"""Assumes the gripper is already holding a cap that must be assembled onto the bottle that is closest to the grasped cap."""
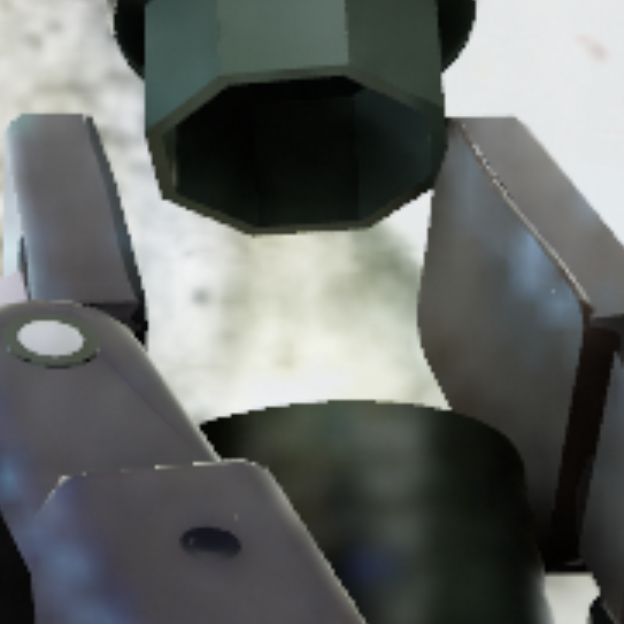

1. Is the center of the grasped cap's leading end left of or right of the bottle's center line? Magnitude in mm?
left, 0.2 mm

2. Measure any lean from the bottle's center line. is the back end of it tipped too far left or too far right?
right

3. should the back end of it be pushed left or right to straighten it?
left

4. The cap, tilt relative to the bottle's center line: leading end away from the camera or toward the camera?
toward
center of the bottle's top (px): [297, 156]
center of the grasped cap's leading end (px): [309, 488]
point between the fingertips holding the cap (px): [257, 217]
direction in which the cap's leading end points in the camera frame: [-0.02, -0.84, 0.54]
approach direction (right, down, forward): [0.07, -0.82, 0.57]
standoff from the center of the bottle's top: 29.8 mm
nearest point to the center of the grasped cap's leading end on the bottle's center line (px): [311, 487]
